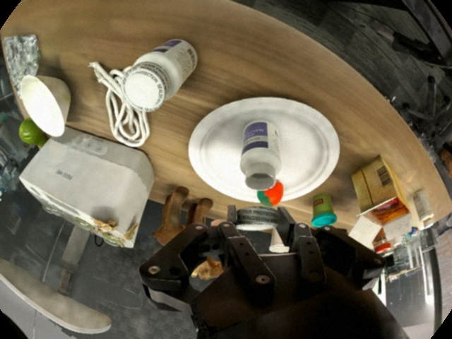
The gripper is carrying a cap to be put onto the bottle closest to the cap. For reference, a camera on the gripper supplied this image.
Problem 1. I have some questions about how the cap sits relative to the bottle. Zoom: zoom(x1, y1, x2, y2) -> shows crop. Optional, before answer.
zoom(210, 140, 310, 240)
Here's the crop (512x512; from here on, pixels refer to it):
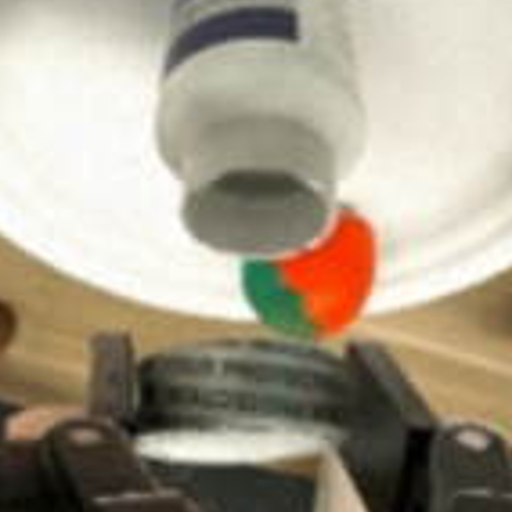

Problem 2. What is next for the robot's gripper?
Tilt the cap's back end 4° left and 12° towards the camera, pivoting on its leading end. Shift the cap 2.8 mm right. Then push it straight on.

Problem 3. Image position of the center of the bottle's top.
(258, 217)

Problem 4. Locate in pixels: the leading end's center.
(237, 365)

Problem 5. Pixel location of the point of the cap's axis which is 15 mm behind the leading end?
(239, 446)

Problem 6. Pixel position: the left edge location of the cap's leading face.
(131, 368)

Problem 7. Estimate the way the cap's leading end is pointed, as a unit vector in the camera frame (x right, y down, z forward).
[0.03, -0.89, 0.46]

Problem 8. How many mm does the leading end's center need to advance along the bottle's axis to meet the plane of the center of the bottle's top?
33.8 mm

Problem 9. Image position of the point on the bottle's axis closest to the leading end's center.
(253, 367)

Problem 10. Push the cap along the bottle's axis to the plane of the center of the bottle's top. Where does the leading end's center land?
(244, 215)

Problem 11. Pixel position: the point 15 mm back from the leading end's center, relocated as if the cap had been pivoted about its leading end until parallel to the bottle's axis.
(232, 441)

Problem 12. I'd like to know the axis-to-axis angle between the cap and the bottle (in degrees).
13°
